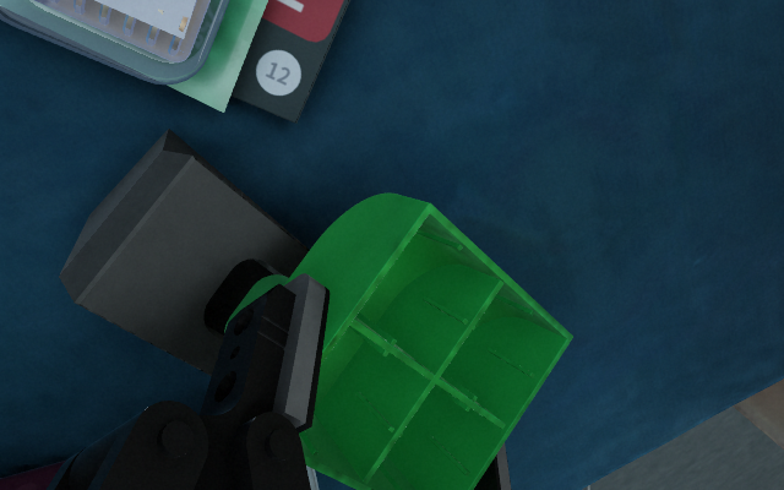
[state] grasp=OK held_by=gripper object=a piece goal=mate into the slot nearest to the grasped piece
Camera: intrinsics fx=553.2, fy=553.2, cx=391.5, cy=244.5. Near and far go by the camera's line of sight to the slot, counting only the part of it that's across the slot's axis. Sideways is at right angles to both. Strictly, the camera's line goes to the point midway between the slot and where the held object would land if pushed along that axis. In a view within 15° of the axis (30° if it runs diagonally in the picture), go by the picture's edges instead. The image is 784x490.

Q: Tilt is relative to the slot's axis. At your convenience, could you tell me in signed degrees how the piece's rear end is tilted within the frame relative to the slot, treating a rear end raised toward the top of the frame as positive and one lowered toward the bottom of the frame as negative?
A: -7°
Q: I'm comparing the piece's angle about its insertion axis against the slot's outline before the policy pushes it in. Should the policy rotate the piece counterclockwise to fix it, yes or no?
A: No.
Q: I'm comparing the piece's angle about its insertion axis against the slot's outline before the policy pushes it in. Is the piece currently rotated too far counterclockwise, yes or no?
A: Yes.
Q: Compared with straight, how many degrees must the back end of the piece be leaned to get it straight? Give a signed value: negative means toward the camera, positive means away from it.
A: +7°
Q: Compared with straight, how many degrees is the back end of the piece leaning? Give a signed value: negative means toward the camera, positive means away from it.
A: -7°
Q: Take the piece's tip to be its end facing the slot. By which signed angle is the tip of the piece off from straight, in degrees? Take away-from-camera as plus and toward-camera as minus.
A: +7°
